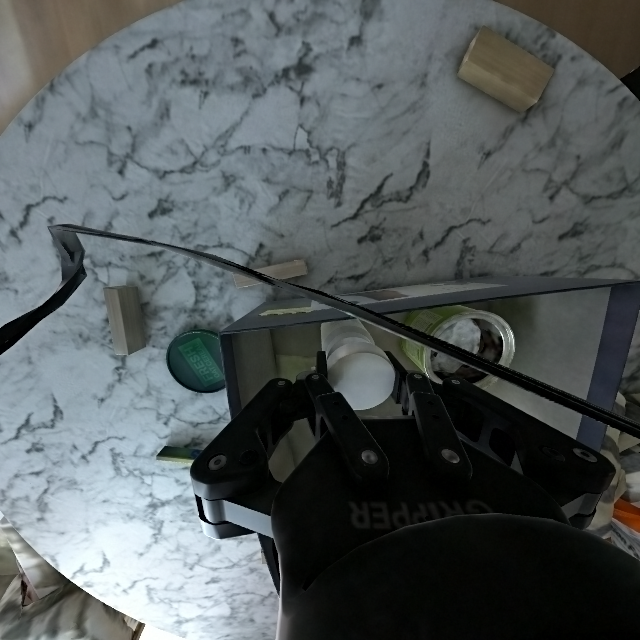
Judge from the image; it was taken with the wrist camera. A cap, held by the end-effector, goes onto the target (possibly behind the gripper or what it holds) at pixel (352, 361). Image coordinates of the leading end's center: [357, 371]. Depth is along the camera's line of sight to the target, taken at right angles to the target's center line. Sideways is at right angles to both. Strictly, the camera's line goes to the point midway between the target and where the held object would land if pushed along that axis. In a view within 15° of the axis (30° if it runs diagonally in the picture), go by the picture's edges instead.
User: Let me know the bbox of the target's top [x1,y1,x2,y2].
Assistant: [326, 336, 378, 384]
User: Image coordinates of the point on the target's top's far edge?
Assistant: [360, 382]
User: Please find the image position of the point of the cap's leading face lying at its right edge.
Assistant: [389, 360]
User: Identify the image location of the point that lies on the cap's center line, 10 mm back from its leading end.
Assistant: [359, 380]
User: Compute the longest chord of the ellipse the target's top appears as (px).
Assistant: 52 px
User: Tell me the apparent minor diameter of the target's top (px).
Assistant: 46 px
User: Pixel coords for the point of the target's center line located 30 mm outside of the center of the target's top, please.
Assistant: [360, 382]
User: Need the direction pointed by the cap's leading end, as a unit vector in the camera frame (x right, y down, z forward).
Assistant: [-0.02, -0.36, 0.93]
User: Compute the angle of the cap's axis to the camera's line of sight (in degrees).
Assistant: 36 degrees
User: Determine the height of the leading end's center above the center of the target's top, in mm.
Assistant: 16.7 mm
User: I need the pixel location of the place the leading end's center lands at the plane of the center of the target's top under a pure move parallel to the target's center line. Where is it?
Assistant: [353, 360]
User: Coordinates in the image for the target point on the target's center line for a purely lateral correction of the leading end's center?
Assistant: [356, 371]
